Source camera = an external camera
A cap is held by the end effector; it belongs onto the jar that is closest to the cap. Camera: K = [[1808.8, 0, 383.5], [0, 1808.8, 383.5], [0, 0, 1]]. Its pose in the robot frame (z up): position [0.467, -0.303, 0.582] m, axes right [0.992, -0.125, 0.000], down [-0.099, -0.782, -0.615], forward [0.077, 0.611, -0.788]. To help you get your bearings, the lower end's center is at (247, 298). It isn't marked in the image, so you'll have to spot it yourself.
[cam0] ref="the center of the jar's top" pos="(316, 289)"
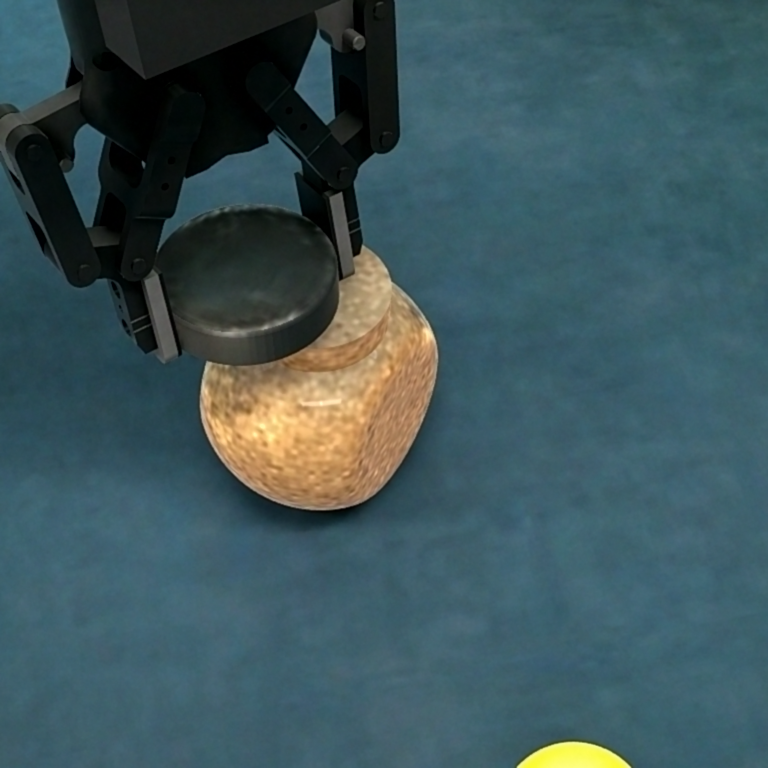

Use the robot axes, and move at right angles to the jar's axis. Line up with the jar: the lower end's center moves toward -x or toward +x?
+x

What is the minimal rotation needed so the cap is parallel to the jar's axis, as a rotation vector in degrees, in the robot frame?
[4, 1, 0]

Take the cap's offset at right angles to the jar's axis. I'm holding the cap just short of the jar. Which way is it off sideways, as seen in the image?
Left.

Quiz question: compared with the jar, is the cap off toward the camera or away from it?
Toward it

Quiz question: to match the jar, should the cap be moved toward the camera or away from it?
Away from it

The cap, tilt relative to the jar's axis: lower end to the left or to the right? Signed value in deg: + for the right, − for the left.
1

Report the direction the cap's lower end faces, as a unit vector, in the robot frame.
[0.02, -0.07, -1.00]

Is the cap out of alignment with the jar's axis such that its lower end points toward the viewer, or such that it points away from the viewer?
Toward

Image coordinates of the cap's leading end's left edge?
(156, 306)

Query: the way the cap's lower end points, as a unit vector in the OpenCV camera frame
[0.03, 0.67, 0.74]

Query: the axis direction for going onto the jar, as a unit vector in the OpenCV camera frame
[0.00, 0.62, 0.79]

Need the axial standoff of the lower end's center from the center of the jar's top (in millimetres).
4.6 mm

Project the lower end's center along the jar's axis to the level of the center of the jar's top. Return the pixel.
(248, 307)
